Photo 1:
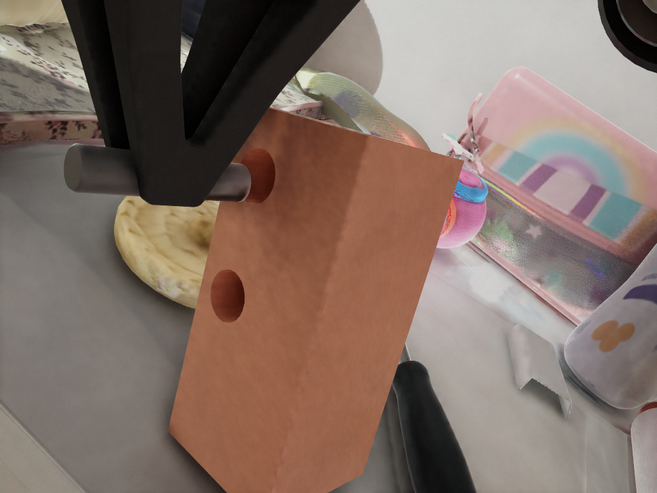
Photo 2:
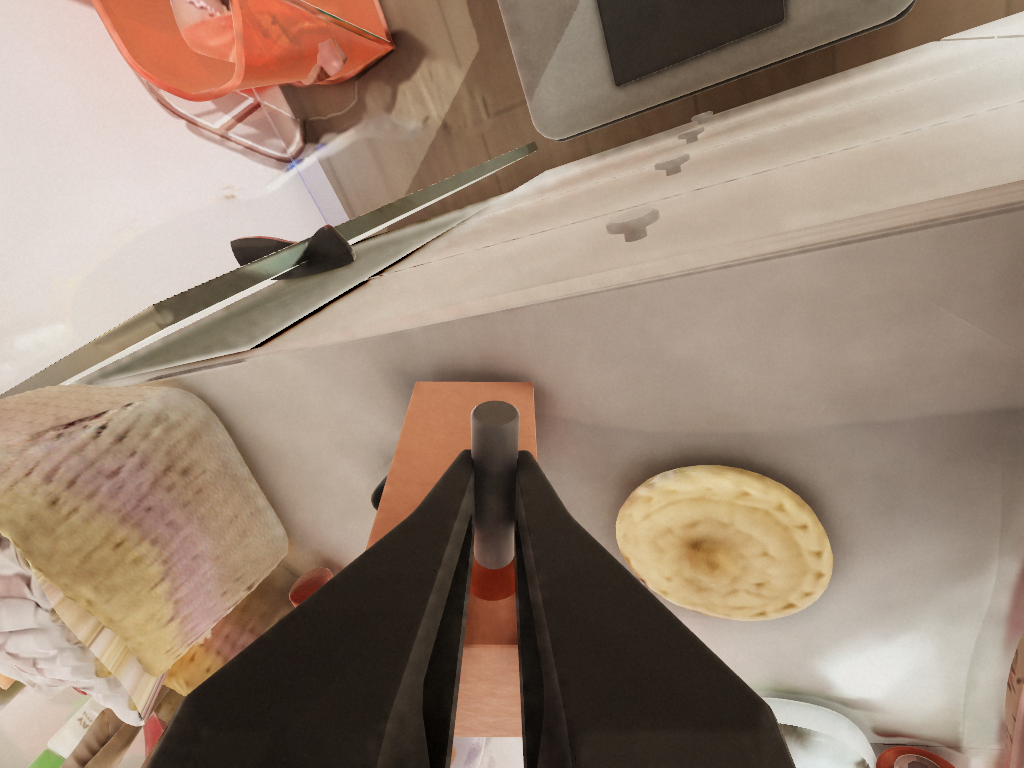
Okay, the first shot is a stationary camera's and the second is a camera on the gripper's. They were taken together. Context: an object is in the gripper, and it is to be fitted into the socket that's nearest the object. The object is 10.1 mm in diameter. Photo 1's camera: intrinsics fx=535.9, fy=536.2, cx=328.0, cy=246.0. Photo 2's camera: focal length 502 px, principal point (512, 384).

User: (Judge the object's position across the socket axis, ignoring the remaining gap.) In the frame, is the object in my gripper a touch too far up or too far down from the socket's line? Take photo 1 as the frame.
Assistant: down
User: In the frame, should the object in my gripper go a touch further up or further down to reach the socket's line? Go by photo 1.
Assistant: up
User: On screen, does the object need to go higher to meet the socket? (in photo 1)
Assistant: Yes
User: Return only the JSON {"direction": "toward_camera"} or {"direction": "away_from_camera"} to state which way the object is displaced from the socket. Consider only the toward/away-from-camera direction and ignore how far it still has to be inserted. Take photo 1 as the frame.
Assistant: {"direction": "away_from_camera"}
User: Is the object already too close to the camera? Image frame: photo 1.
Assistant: No
